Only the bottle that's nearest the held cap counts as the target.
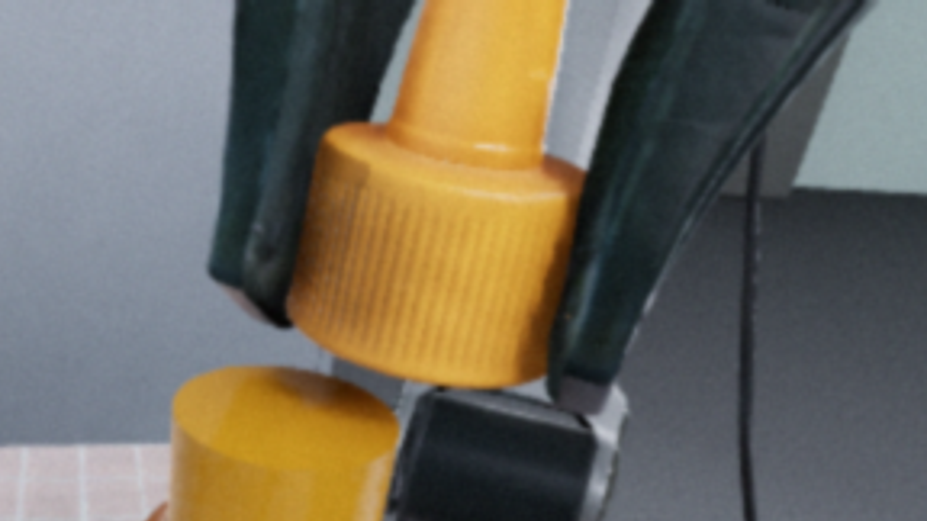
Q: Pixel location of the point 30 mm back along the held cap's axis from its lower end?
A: (486, 50)
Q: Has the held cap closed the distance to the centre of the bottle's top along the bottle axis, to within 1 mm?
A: no
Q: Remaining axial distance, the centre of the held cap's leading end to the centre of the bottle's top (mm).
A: 8.2 mm
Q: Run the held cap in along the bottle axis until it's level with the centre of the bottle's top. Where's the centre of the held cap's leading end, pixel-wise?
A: (407, 392)
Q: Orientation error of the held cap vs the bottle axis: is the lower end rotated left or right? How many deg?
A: left, 2 degrees
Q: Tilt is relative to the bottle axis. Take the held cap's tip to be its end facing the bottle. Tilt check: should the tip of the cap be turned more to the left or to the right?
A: right
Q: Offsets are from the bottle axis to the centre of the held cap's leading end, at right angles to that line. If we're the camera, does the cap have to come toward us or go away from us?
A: toward us
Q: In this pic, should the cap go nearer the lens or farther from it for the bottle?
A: Nearer
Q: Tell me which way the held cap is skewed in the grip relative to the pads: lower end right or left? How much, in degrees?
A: 0 degrees
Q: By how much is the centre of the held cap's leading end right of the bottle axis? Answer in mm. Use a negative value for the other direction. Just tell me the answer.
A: 13.3
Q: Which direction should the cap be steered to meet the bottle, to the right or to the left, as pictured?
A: It should be steered to the left.
